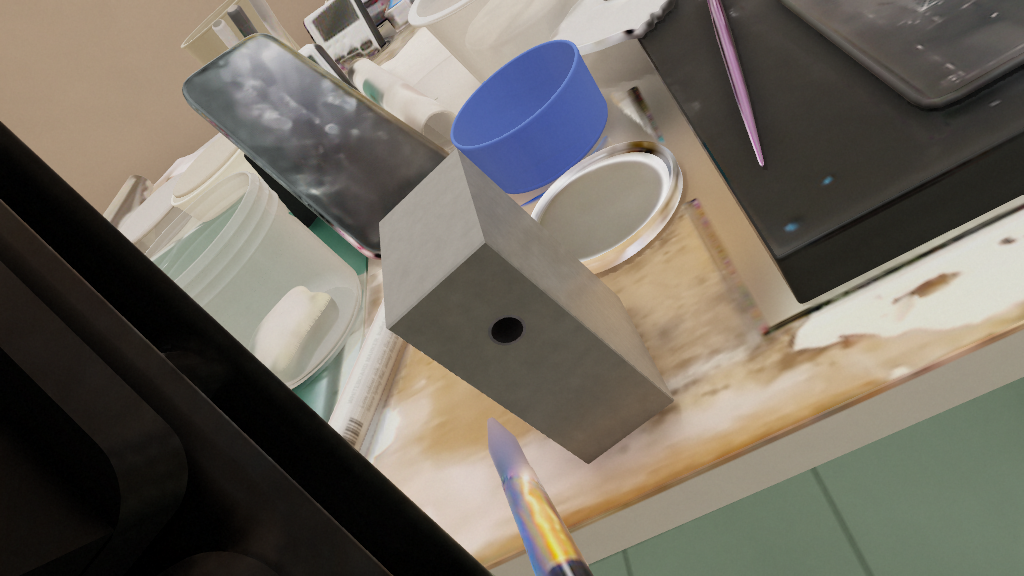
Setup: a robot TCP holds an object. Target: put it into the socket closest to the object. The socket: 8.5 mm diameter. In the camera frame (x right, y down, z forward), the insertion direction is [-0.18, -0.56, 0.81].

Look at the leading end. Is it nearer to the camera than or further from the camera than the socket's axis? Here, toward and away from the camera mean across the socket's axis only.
Further

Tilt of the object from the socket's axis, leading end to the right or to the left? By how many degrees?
Left, 8 deg

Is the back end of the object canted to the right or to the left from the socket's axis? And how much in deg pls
Right, 8 deg

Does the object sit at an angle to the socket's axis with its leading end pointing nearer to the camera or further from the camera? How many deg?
Further, 11 deg
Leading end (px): (491, 421)
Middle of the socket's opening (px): (507, 330)
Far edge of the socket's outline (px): (510, 342)
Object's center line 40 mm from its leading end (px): (547, 539)
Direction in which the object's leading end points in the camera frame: [-0.28, -0.37, 0.89]
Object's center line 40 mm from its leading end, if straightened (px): (525, 574)
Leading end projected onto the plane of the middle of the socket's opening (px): (474, 345)
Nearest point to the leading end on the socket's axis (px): (529, 404)
